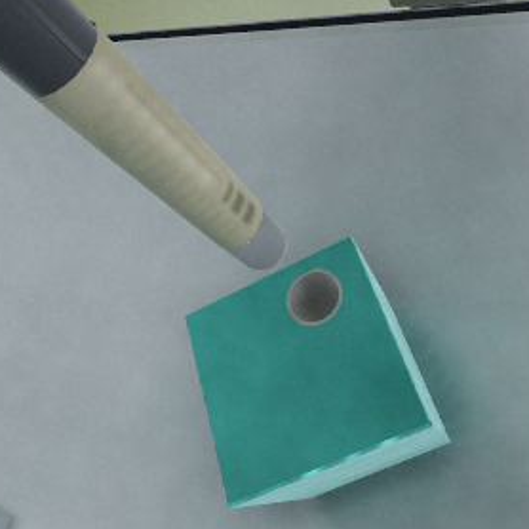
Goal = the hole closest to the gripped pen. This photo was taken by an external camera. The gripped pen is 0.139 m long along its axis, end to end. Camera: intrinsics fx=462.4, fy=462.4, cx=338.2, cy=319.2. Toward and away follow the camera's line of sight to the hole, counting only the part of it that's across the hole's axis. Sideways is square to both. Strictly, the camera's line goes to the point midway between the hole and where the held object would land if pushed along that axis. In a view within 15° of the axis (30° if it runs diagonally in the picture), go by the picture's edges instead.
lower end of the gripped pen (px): (268, 251)
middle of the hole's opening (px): (313, 296)
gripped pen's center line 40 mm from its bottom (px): (88, 84)
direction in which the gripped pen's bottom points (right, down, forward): [0.36, 0.33, 0.87]
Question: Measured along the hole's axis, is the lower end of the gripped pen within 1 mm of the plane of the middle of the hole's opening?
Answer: no
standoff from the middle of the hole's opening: 11.9 mm
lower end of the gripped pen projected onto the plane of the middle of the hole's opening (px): (293, 276)
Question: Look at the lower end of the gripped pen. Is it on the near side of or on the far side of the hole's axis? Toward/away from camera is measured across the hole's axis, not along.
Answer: far side
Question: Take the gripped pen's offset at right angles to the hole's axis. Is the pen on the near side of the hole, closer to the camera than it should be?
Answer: No
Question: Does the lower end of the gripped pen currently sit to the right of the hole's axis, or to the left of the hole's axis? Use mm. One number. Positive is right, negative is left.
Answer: -0.2
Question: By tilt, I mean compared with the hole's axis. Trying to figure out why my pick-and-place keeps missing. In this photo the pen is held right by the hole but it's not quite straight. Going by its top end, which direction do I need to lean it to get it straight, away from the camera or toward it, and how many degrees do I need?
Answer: Toward the camera, 5°
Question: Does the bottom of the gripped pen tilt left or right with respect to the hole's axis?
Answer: right
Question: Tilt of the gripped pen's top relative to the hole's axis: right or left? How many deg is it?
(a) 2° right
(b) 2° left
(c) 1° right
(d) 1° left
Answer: b
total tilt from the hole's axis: 5°
